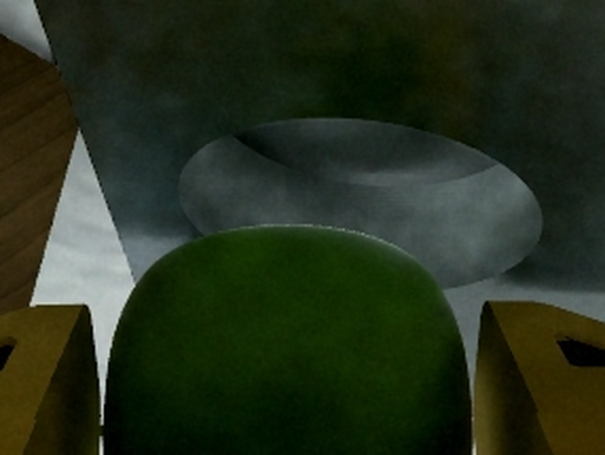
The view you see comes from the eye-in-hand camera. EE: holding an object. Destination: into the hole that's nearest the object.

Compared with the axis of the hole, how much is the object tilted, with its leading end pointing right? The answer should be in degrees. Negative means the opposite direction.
-8
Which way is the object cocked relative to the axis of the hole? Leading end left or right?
left
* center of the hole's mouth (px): (356, 216)
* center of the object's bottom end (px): (286, 286)
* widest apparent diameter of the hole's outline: 366 px
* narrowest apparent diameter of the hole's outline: 170 px
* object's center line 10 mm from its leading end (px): (287, 404)
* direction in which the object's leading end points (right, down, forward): [0.00, -0.81, 0.58]
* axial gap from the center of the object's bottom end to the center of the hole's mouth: 6.9 mm
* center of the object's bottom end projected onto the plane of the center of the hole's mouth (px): (297, 212)
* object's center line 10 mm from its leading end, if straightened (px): (270, 403)
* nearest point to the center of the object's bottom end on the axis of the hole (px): (349, 290)
